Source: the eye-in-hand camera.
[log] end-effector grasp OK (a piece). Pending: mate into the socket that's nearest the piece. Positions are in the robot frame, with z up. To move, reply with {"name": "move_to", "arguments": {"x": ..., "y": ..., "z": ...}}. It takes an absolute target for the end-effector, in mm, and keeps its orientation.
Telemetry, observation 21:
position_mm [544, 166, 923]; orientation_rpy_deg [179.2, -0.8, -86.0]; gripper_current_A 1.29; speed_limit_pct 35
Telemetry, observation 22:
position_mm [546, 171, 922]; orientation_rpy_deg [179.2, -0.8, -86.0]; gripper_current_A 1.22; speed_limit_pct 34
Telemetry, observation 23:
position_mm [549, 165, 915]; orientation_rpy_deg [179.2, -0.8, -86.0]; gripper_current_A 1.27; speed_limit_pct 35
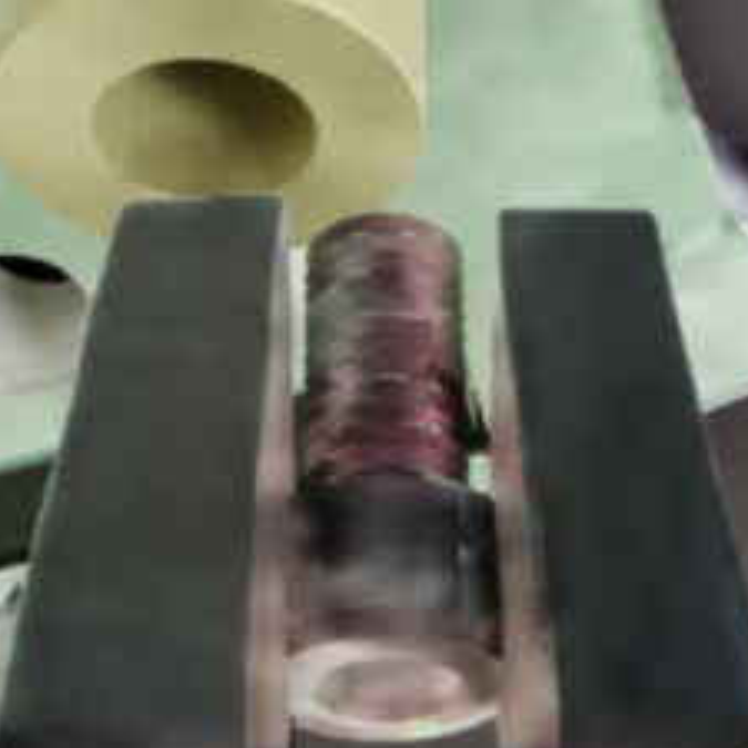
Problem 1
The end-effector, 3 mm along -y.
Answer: {"name": "move_to", "arguments": {"x": 549, "y": 162, "z": 915}}
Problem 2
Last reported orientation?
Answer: [179.2, -0.8, -86.0]
